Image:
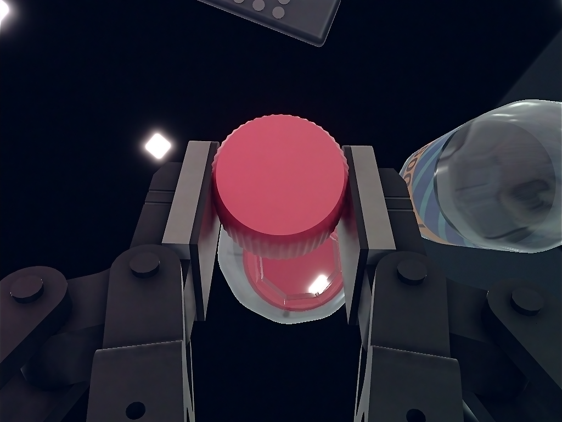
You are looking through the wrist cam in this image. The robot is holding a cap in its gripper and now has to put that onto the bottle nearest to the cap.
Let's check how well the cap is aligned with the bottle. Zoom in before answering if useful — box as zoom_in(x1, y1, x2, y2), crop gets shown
zoom_in(110, 60, 450, 400)
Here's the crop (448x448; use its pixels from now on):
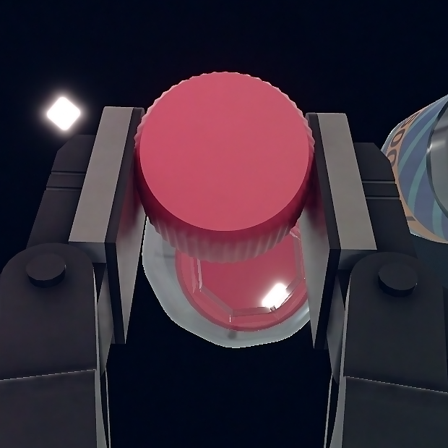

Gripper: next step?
Tilt the cap's tail end 16 deg down in the image, pivoting on its leading end. Shift the cap 5.0 mm right and 15.8 mm down in the image. Then guide it straight on.

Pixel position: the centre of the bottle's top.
(249, 263)

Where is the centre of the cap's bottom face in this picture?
(223, 180)

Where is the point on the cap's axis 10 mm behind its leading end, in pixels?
(224, 161)

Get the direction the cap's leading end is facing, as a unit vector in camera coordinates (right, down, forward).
[-0.01, 0.29, 0.96]

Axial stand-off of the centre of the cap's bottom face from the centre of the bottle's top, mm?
Unclear from nearly end-on: probably 2 to 18 mm. A look from the side would settle it.

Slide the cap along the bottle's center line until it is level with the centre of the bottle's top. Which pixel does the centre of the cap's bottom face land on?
(224, 184)

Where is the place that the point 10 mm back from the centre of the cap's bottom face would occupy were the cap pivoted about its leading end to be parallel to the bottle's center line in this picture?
(222, 177)

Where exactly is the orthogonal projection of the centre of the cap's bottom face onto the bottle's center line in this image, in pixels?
(251, 268)

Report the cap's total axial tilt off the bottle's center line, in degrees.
16 deg
